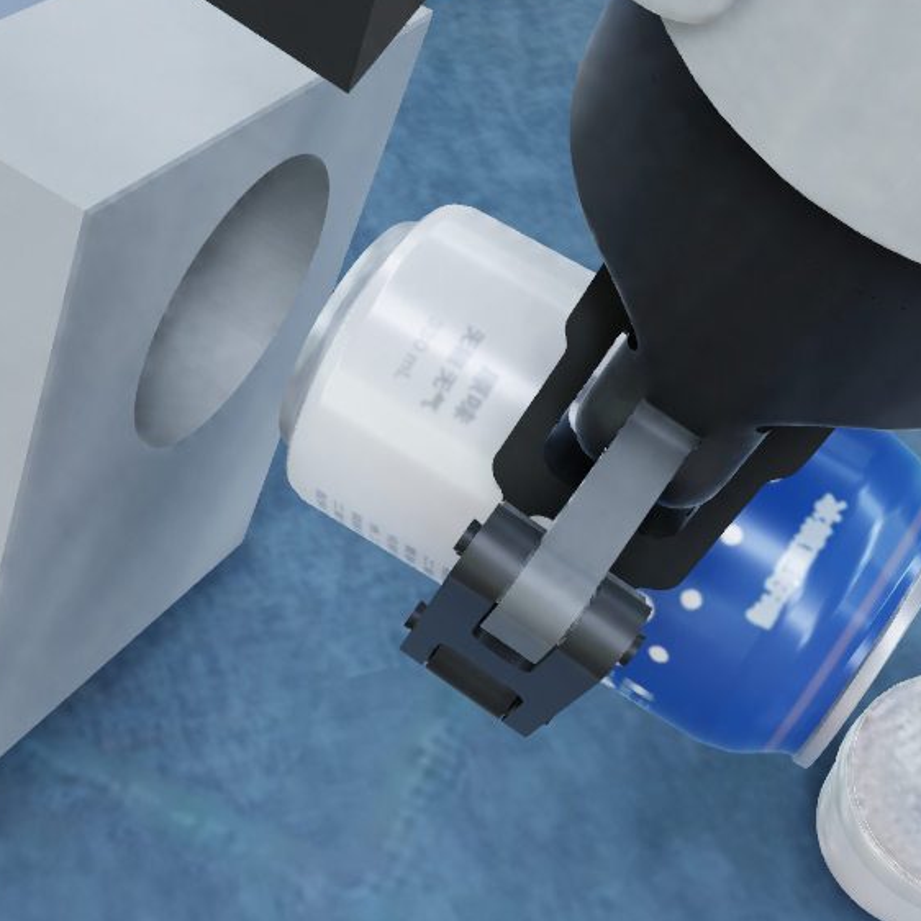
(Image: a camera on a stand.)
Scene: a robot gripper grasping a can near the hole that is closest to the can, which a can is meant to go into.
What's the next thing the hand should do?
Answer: Move the can 6.8 mm down in the image and 5.9 mm away from the camera. Then slide it straight in.
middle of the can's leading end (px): (348, 333)
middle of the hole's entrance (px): (234, 305)
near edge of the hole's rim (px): (183, 276)
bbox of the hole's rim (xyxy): [135, 153, 329, 448]
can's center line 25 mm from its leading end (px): (456, 395)
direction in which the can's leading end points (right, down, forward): [-0.81, -0.52, 0.28]
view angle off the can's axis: 74.4°
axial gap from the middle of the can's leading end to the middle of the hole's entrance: 25.3 mm
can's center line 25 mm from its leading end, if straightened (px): (456, 397)
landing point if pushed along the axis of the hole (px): (243, 271)
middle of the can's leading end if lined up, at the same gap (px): (337, 367)
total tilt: 0.8°
